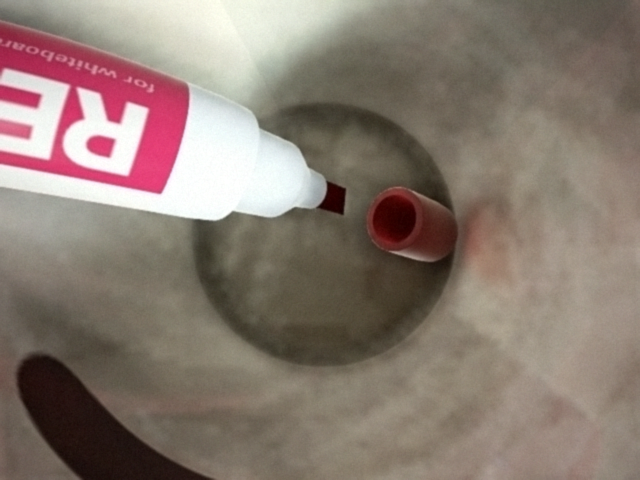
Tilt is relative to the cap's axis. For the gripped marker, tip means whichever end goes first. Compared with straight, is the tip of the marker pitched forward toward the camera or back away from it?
The tip is pitched forward toward the camera.

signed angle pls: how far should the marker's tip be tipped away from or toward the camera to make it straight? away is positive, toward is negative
+2°

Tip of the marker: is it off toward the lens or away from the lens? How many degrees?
Toward the lens, 2°

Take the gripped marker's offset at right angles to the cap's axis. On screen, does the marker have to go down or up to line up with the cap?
Up

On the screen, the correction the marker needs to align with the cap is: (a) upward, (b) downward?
(a) upward

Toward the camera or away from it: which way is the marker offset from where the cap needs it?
Toward

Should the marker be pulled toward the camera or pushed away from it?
pushed
